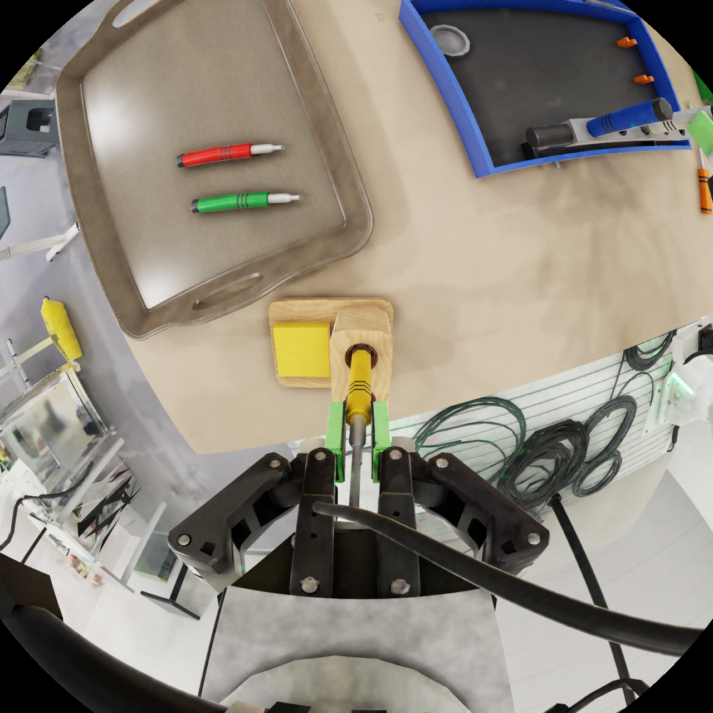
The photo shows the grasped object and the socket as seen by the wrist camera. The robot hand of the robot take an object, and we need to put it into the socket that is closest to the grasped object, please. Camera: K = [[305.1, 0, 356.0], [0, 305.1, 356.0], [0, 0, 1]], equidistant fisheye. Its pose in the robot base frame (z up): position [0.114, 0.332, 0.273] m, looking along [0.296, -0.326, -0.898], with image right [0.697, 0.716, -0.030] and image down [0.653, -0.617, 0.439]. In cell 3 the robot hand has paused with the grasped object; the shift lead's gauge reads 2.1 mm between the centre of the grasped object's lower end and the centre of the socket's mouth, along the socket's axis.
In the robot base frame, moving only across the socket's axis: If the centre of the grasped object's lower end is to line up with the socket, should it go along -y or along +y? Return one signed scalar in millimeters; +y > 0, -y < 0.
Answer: -3.9

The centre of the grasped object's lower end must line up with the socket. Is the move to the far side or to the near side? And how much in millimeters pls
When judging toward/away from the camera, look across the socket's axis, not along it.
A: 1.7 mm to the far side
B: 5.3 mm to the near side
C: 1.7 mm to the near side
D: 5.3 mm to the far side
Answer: D

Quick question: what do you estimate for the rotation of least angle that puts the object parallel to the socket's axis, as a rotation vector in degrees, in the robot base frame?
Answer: [-1, -1, 0]

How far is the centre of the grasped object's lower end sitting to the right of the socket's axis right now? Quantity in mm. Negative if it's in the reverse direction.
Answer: 0.2

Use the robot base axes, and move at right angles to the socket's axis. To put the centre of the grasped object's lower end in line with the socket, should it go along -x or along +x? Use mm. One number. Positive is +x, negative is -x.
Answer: 3.5

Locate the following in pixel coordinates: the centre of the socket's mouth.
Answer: x=361, y=358

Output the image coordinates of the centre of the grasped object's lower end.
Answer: x=361, y=353

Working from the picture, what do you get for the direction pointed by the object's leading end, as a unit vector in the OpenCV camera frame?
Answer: [0.04, -0.47, 0.88]

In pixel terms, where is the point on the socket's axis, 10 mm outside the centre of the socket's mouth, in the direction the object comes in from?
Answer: x=360, y=364

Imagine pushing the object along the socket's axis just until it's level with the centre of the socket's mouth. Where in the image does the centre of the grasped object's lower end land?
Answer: x=361, y=351

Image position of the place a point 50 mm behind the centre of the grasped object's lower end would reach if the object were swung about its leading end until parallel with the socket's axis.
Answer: x=360, y=390
